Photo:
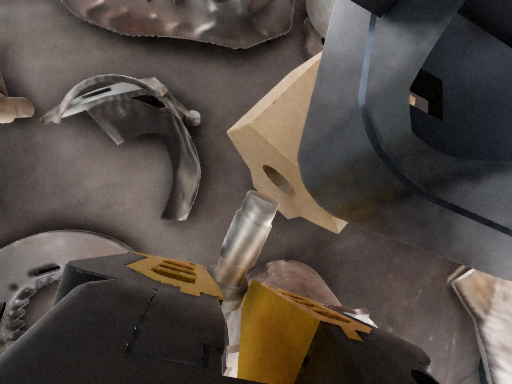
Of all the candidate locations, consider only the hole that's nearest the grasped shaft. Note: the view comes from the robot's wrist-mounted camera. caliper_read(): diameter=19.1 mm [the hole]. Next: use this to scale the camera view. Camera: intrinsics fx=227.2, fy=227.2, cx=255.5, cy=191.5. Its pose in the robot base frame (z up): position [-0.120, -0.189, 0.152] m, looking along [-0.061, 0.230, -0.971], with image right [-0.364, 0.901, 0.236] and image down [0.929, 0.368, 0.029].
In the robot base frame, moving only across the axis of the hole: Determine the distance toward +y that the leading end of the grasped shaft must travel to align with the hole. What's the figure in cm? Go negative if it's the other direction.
0.0

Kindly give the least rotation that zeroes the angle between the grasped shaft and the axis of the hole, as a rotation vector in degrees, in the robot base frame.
[-5, -12, -24]

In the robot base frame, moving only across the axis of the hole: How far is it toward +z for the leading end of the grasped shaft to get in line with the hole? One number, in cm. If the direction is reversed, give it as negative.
-0.2

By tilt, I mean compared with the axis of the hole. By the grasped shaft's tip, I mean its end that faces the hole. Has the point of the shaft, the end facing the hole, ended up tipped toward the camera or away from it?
Toward the camera

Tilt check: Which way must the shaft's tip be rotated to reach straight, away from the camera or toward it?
The tip must be rotated 19.1° away from the camera.

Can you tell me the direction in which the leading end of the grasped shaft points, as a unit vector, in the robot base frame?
[-0.97, -0.01, 0.22]

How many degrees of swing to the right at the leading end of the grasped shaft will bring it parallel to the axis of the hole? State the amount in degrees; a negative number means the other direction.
+19.9

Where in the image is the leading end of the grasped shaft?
[264, 196]

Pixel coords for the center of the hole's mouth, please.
[278, 181]

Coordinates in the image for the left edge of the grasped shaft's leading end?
[248, 189]

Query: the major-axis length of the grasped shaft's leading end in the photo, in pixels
34 px

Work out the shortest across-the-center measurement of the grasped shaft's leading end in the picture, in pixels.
6 px

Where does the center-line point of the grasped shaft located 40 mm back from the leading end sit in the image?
[227, 279]

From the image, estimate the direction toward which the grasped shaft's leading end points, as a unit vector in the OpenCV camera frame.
[0.40, -0.90, -0.16]

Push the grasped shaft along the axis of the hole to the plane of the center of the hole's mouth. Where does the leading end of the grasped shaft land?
[279, 180]

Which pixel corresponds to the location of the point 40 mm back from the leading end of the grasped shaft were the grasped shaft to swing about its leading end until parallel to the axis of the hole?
[192, 270]
